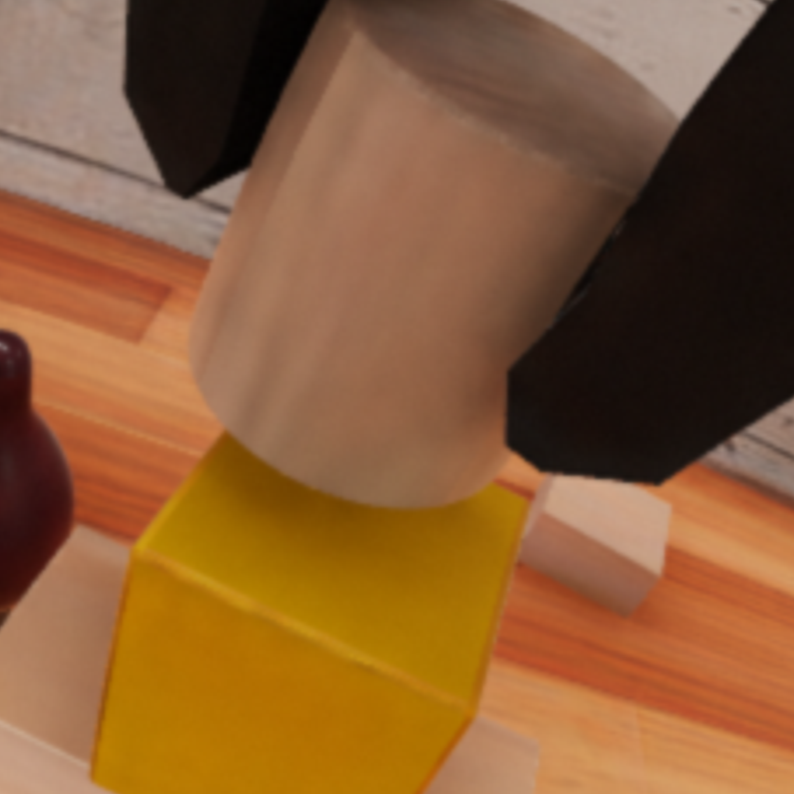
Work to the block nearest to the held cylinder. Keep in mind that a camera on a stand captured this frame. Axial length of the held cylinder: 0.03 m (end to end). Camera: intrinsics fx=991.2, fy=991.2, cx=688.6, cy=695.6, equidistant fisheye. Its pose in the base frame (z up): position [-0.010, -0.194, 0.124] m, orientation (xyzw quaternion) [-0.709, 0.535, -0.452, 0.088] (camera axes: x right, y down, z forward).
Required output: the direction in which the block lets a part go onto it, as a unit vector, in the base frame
[0.00, 0.00, -1.00]
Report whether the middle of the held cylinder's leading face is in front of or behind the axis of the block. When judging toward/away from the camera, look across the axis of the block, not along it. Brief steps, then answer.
Bottom at (354, 378), block at (359, 517)
Gap along the axis ≈ 7.0 mm
Pushed straight on, it lands at (325, 443)
Its miss has a component of 53.5 px away from the viewer
Scale that way ≈ 7.04 px/mm
Offset = 53.5 / 7.04 = 7.6 mm
Answer: Behind
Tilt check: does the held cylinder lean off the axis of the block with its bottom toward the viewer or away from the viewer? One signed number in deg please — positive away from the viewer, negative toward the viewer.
+6
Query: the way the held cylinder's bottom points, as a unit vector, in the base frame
[0.10, 0.04, -0.99]
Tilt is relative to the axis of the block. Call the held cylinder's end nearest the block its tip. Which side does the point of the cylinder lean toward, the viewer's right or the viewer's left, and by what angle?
The viewer's left, 2°
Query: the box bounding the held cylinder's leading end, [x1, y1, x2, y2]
[185, 269, 509, 513]
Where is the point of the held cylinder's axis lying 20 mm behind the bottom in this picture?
(464, 182)
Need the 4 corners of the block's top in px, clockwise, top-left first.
(272, 365), (537, 500), (481, 716), (126, 547)
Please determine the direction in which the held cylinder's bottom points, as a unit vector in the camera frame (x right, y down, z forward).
[-0.57, 0.52, 0.63]
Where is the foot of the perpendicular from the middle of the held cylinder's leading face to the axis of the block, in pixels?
(392, 452)
